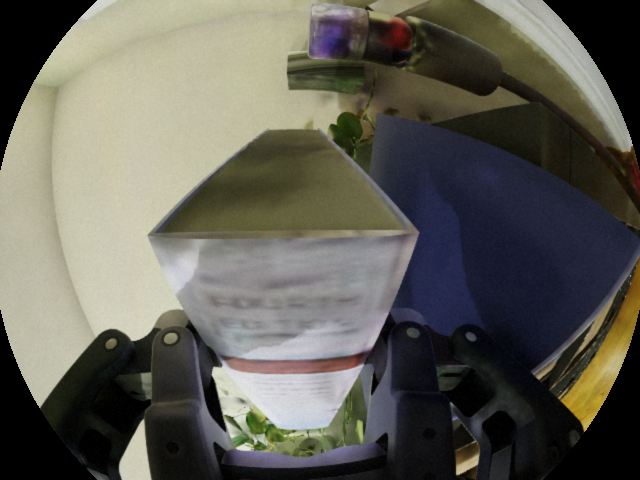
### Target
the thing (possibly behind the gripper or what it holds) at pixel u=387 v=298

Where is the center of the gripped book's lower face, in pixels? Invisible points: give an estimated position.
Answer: (324, 284)
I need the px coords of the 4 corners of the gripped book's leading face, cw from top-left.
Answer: (319, 121), (418, 238), (327, 426), (313, 289)
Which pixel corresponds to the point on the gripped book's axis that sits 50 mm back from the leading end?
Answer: (265, 285)
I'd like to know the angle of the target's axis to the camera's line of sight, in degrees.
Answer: 68 deg
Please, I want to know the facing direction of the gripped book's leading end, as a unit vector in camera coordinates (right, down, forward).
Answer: [0.99, -0.02, 0.10]
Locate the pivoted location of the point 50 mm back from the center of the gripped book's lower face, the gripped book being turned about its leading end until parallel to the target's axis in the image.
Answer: (265, 284)
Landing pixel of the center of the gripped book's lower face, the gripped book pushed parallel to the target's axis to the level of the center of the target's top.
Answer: (377, 281)
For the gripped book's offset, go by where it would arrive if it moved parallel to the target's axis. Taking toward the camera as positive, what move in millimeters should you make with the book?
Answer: 22 mm
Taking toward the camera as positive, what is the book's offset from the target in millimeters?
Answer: -22 mm
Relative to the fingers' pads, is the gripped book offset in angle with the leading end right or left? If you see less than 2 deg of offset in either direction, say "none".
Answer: right
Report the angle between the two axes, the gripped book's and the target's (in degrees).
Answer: 1 deg
